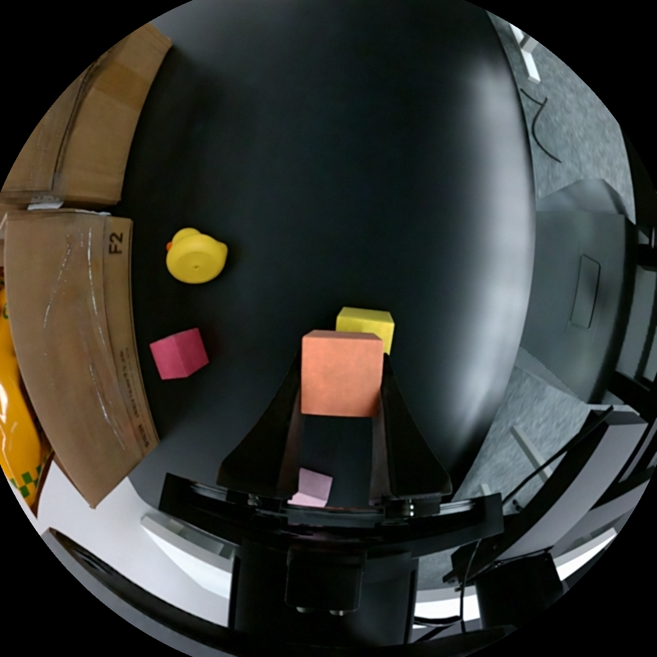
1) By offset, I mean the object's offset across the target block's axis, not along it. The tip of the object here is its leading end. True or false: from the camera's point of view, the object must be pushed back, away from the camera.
False

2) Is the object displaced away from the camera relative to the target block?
Yes

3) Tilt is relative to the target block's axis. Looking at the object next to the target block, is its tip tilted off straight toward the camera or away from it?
Its tip is tilted off away from the camera.

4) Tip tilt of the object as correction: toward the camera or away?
As correction, the tip should be tilted 11° toward the camera.

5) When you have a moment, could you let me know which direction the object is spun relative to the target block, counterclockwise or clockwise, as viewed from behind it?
Counterclockwise

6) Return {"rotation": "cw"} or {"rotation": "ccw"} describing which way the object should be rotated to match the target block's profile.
{"rotation": "cw"}

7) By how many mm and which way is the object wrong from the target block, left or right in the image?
9.4 mm left

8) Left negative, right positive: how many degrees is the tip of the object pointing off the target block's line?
-4°
